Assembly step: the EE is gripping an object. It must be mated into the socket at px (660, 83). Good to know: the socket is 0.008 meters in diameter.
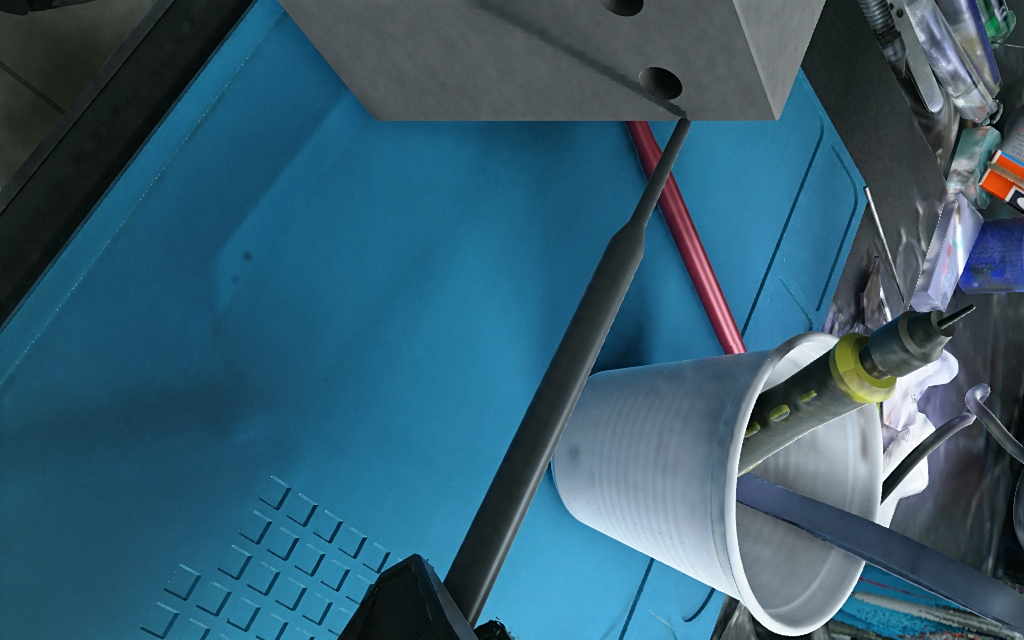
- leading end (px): [684, 123]
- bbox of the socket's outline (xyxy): [638, 66, 682, 99]
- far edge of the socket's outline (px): [654, 96]
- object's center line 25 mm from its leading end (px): [641, 214]
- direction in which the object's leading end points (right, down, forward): [0.39, -0.72, 0.58]
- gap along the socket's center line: 1.7 mm
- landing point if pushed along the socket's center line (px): [687, 116]
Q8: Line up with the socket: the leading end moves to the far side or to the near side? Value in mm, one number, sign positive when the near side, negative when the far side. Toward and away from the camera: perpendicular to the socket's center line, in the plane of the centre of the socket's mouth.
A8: 5.3
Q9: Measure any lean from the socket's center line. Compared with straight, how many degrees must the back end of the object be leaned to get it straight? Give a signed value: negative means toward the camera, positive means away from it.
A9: +14°
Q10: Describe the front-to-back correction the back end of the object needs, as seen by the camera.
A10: Leaning away from the camera
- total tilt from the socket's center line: 14°
